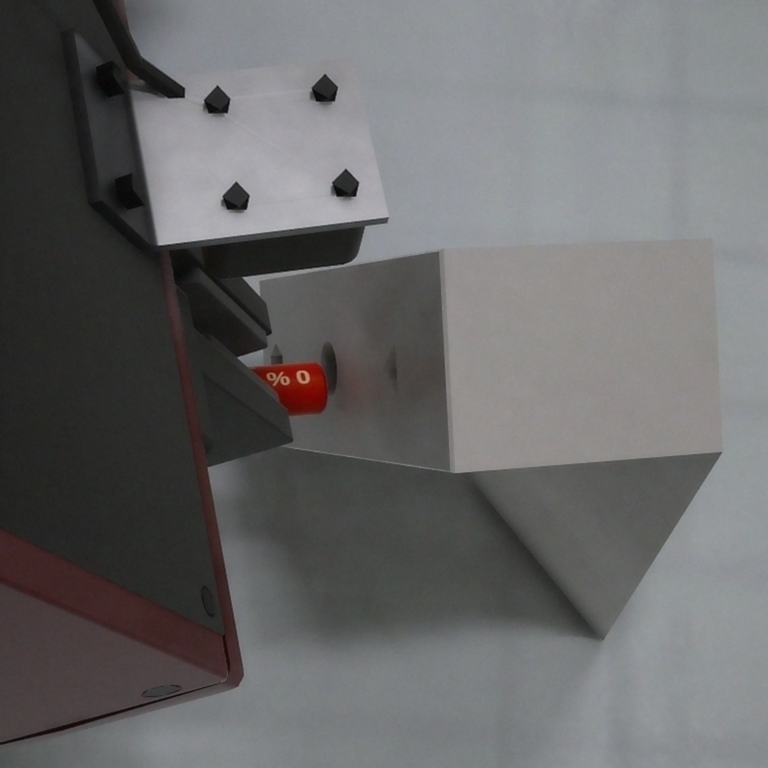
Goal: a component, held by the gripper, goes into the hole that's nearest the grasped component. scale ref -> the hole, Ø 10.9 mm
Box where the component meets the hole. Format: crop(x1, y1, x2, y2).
crop(240, 320, 400, 480)
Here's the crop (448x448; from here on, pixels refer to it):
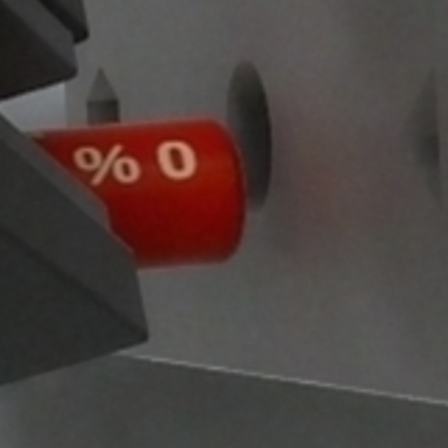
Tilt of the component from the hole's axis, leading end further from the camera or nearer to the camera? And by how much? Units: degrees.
further, 1°
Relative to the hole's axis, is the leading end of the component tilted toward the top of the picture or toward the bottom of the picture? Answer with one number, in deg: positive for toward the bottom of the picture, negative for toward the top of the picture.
-1
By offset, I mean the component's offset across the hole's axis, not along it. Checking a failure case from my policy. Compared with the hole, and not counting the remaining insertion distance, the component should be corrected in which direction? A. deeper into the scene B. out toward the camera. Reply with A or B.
A
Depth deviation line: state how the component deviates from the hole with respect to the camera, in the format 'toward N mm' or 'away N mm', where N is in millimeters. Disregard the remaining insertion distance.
toward 2 mm
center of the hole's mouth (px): (248, 136)
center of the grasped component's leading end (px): (229, 190)
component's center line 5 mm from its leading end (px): (160, 195)
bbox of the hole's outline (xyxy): [225, 58, 272, 214]
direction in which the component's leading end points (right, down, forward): [0.94, -0.07, 0.34]
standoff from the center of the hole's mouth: 2 mm
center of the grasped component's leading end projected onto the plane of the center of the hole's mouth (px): (260, 188)
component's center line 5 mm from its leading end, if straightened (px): (160, 194)
